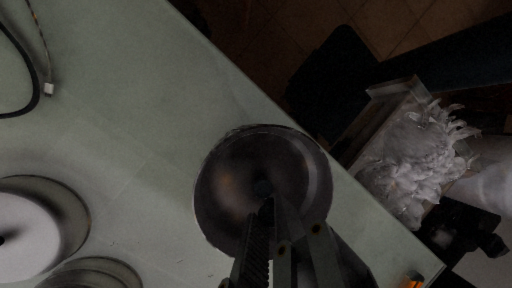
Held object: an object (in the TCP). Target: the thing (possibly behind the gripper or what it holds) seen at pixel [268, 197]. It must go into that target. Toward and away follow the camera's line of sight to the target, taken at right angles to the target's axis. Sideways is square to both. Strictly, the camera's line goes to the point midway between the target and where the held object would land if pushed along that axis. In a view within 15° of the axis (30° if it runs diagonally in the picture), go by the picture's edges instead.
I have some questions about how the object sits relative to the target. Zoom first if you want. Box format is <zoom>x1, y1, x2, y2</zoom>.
<zoom>130, 8, 410, 288</zoom>
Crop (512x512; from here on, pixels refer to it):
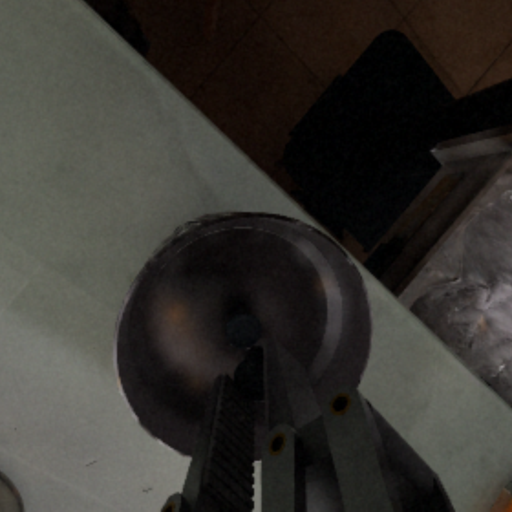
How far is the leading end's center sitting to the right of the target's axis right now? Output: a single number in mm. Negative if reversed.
-0.7
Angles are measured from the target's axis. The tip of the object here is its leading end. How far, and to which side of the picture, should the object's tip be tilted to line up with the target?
15° to the left
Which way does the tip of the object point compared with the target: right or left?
Right
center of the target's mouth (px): (253, 347)
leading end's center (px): (257, 358)
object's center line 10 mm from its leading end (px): (258, 371)
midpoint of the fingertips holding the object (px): (258, 378)
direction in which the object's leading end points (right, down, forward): [0.07, -0.25, 0.97]
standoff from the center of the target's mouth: 13.0 mm
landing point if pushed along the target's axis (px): (252, 347)
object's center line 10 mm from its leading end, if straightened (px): (263, 369)
